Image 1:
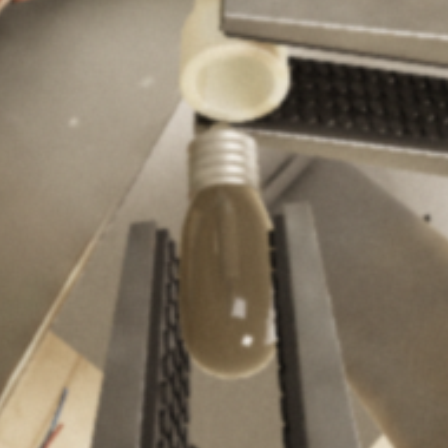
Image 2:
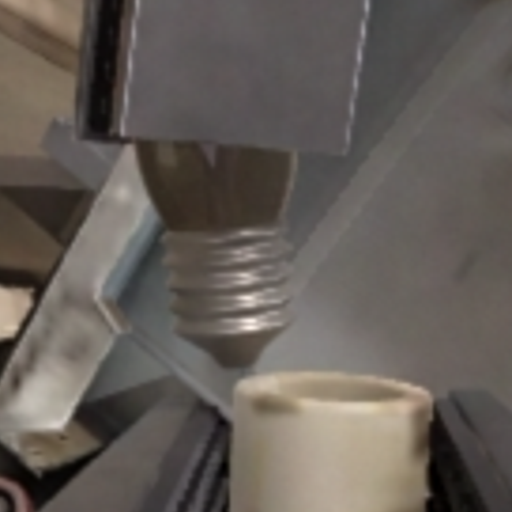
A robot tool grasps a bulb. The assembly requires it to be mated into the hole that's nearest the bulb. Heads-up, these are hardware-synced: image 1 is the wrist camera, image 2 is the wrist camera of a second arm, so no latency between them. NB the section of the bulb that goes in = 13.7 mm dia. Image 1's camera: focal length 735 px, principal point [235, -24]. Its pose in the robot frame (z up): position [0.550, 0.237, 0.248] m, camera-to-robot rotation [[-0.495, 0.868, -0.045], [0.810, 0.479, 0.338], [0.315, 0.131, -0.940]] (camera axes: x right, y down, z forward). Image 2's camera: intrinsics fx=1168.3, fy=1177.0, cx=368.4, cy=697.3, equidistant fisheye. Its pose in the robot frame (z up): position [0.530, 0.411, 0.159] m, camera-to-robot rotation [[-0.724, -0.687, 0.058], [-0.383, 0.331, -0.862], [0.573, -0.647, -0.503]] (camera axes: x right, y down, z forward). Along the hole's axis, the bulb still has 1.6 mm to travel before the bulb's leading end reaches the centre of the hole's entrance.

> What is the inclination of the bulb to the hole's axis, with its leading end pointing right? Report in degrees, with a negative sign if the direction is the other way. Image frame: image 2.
8.1

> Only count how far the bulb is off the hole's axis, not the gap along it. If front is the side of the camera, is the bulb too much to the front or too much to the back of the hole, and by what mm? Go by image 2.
Too much to the back, 1.1 mm.

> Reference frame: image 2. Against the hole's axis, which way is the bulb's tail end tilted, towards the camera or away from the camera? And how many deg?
towards, 4.2°

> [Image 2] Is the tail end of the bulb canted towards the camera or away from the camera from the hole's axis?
towards

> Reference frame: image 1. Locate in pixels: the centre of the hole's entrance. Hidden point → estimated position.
[234, 85]

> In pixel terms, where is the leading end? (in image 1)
[220, 127]

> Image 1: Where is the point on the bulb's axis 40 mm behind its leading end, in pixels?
[232, 337]

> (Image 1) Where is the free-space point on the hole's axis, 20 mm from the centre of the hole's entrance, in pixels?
[236, 169]

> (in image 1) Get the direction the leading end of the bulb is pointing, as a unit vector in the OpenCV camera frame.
[-0.07, -0.71, 0.70]

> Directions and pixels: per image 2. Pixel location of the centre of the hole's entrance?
[333, 387]

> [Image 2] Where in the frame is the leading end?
[238, 366]

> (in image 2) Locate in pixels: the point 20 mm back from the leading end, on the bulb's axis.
[220, 183]

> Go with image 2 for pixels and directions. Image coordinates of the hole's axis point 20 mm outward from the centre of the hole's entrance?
[346, 202]

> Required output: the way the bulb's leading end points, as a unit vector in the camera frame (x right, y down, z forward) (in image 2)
[0.07, 0.87, 0.49]

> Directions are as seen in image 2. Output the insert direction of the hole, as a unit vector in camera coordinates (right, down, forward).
[-0.07, 0.91, 0.42]

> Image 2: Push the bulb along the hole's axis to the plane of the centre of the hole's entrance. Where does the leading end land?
[238, 381]

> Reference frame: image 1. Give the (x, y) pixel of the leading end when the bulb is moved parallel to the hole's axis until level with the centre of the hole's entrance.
[220, 121]
